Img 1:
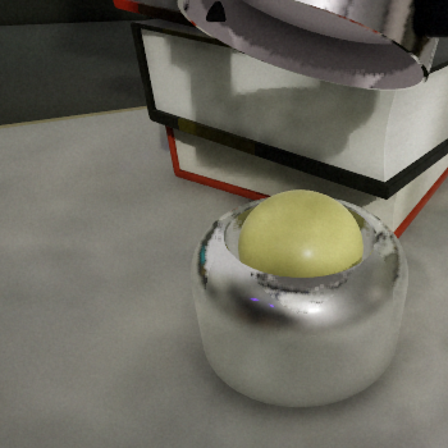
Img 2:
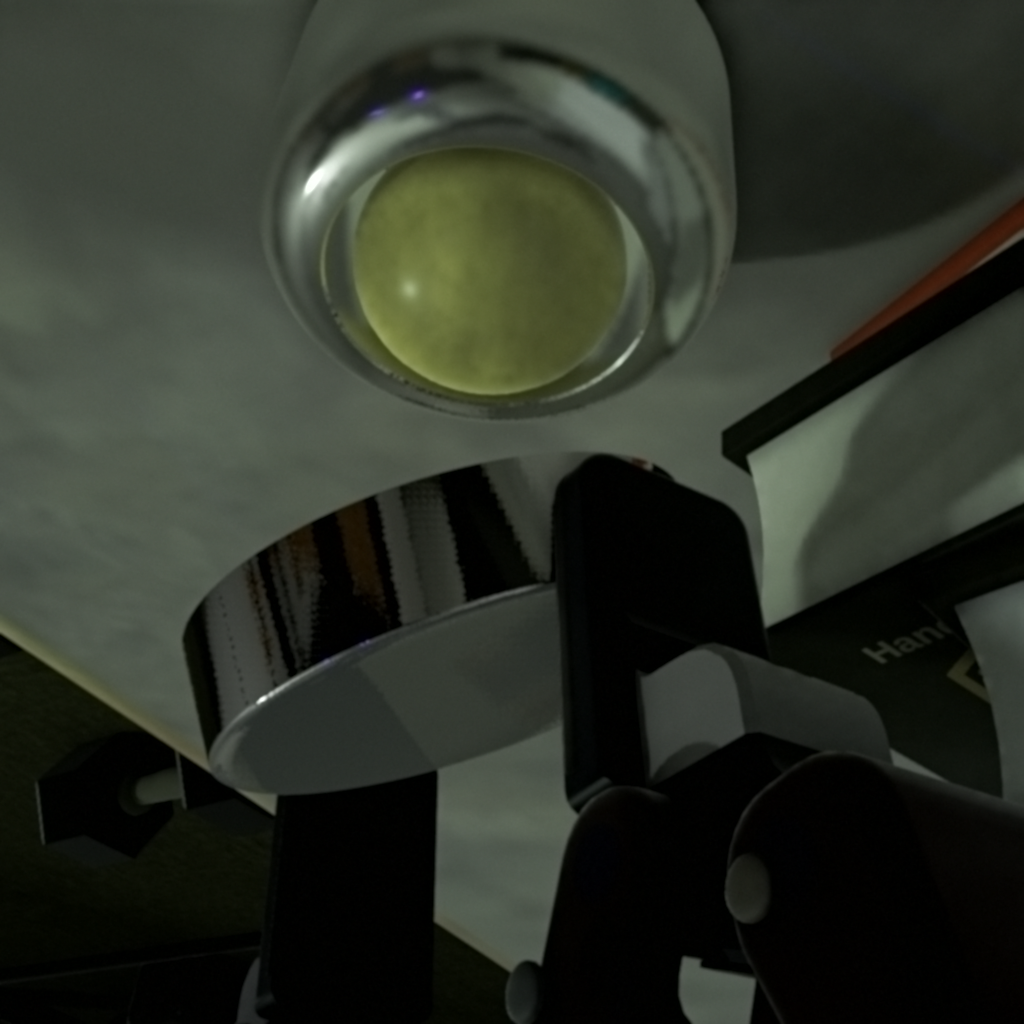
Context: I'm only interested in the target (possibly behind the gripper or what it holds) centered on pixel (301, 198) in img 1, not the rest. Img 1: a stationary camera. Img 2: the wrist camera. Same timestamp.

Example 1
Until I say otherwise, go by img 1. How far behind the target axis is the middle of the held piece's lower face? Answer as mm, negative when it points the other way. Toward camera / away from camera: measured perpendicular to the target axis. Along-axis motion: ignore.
-0.4
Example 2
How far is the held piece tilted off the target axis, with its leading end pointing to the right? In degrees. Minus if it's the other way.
-13
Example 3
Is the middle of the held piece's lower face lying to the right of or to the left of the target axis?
right
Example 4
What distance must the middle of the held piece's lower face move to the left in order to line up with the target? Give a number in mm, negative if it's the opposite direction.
1.6
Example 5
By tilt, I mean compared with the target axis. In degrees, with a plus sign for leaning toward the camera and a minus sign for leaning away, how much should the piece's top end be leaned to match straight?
+24°
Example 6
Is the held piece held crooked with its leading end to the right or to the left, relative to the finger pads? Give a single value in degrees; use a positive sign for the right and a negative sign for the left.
-2
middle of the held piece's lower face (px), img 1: (307,49)
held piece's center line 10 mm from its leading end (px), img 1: (316,6)
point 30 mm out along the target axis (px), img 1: (300,97)
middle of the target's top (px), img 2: (478,346)
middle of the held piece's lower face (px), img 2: (442,587)
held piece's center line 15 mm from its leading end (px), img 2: (479,700)
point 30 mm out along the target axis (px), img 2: (455,507)
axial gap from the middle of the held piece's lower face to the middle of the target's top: 41.5 mm
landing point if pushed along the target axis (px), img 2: (475,354)
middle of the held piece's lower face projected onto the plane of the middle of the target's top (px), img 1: (306,199)
